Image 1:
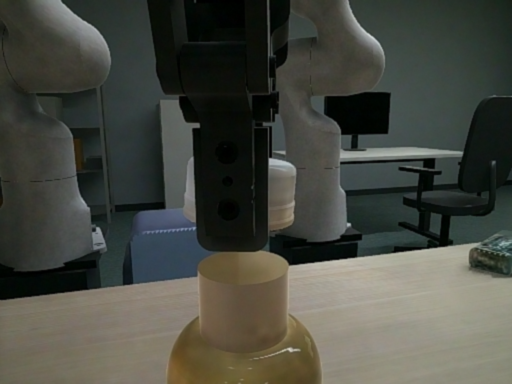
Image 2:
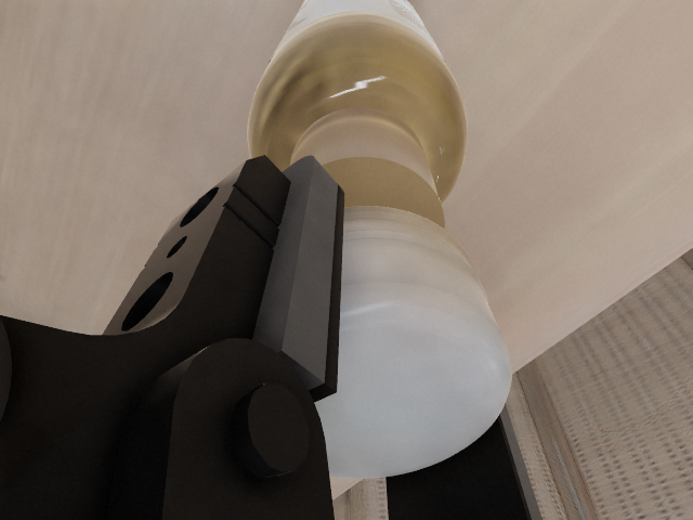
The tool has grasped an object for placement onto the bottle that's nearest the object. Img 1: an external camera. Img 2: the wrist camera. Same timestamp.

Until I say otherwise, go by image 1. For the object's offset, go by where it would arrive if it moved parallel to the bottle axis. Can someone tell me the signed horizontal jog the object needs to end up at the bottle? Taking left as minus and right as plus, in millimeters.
+1 mm

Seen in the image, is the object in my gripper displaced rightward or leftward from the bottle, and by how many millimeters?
Leftward, 1 mm

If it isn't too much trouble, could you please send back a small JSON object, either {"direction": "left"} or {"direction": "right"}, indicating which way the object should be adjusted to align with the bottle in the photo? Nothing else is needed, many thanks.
{"direction": "right"}

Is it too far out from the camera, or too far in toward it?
Too far in toward the camera, 1 mm.

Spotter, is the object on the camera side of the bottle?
Yes

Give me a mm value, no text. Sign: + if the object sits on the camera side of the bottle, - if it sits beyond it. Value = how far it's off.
1

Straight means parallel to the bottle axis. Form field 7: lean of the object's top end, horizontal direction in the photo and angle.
Right, 5°

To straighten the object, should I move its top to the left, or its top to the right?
Top to the left

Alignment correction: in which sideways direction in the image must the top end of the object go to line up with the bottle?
Left
